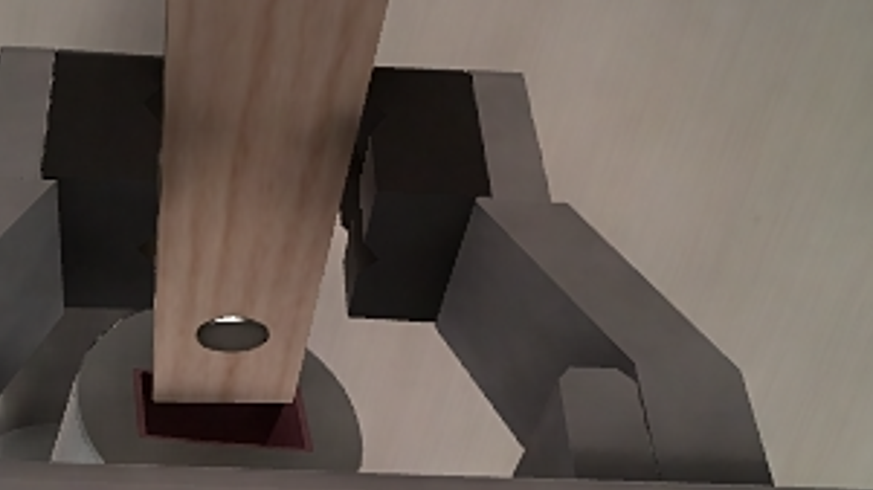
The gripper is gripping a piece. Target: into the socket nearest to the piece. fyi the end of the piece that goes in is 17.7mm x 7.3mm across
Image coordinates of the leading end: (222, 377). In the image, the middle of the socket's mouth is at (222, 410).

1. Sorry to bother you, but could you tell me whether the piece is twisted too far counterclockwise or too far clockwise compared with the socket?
Clockwise
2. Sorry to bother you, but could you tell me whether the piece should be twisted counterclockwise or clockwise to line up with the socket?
Counterclockwise
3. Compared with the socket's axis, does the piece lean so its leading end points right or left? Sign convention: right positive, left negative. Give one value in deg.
+7
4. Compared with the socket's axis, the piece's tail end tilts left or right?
left
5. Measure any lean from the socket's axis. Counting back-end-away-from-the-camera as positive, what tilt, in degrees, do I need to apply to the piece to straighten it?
19 degrees
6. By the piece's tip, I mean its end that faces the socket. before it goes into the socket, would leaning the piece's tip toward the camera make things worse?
no
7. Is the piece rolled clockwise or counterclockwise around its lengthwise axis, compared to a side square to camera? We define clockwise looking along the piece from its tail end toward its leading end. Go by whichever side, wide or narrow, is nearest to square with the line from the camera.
counterclockwise
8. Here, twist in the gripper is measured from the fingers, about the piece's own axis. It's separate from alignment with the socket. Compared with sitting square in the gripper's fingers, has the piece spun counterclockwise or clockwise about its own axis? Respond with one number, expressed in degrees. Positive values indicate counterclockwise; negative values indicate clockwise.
+1
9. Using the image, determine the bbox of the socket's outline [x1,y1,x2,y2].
[140, 371, 306, 449]
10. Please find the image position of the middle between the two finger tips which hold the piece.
(255, 99)
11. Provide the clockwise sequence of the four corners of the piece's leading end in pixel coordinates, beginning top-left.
(153, 351), (290, 352), (293, 404), (152, 402)
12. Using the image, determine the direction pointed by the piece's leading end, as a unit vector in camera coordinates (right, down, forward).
[-0.06, 0.55, 0.83]
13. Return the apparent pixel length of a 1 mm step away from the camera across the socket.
5.6
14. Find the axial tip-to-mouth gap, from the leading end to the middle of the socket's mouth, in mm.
5.9
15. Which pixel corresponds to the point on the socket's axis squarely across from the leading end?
(235, 380)
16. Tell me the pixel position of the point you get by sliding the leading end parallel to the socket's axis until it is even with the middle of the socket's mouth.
(210, 407)
